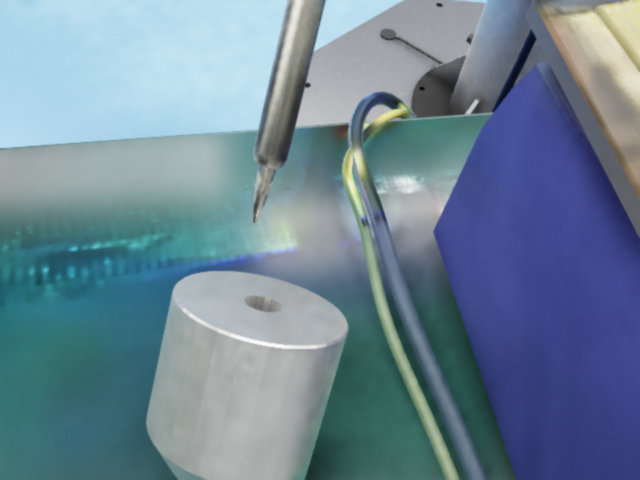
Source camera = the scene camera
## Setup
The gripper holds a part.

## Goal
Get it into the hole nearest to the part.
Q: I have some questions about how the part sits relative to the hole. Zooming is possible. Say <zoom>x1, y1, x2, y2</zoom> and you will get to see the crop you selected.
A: <zoom>110, 150, 380, 420</zoom>
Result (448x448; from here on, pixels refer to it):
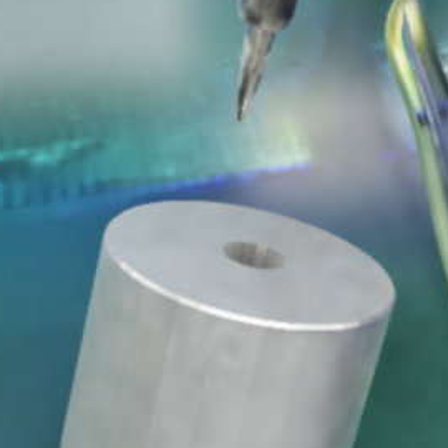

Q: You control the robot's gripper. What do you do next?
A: Shift the part 6.9 mm right. Then guide it straight in.

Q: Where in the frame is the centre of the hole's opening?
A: (254,255)

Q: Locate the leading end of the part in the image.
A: (240,120)

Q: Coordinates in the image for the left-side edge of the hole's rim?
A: (222,247)

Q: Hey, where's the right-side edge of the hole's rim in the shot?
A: (286,262)

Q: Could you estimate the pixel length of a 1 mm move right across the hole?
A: 6.4

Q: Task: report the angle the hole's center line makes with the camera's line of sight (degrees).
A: 69

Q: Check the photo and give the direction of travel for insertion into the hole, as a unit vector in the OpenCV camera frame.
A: [-0.25, 0.94, 0.23]

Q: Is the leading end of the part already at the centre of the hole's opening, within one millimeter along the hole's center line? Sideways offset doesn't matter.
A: no

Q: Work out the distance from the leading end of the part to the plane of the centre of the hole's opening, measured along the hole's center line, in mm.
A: 20.3

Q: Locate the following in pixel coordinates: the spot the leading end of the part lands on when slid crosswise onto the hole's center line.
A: (285,131)

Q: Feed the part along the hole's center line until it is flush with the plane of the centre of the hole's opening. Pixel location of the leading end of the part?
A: (210,245)
